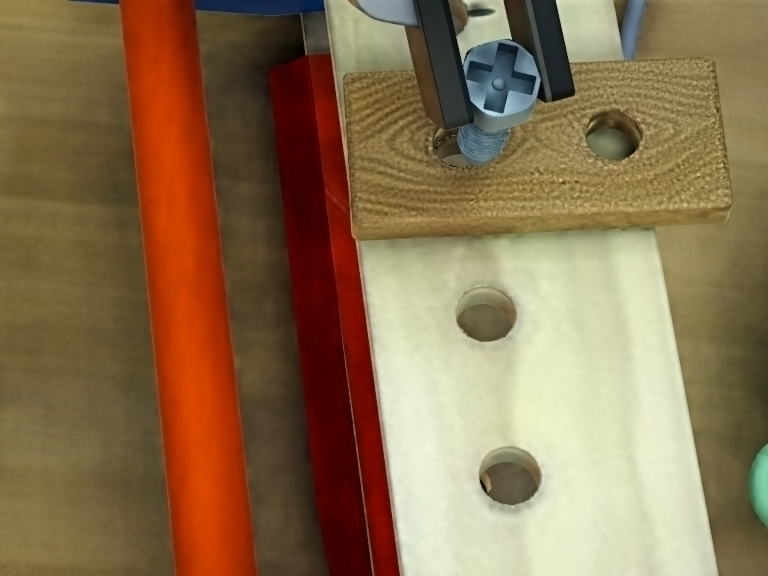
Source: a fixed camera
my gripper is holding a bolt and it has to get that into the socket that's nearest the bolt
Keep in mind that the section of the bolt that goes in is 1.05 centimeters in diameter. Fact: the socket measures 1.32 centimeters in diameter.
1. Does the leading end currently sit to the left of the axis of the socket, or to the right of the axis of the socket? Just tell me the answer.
right
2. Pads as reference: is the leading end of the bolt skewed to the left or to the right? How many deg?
right, 0.1°
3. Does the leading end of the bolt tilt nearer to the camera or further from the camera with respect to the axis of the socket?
further
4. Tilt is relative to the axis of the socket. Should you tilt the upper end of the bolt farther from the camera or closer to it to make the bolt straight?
farther
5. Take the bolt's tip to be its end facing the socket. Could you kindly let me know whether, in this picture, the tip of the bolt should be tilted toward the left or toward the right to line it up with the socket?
The tip should be tilted toward the right.
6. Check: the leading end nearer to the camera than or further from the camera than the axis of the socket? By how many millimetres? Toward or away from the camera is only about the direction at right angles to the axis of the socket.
nearer, 4 mm
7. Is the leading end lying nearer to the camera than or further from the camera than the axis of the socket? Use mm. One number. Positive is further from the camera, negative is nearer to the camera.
-4
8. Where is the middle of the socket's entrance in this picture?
(460, 140)
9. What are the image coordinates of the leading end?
(478, 149)
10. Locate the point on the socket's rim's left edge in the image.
(432, 137)
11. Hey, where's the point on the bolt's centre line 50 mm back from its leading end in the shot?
(499, 81)
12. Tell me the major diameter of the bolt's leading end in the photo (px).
36 px
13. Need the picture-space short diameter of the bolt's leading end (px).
34 px
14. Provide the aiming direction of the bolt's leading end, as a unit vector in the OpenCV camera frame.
[-0.06, 0.24, 0.97]
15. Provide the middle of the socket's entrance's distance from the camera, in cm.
63.1 cm
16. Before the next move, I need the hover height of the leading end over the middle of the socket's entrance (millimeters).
5 mm
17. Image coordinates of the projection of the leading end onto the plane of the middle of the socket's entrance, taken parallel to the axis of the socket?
(477, 158)
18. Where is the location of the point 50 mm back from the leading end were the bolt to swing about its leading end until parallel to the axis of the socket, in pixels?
(490, 44)
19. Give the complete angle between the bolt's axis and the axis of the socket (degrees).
10.1°
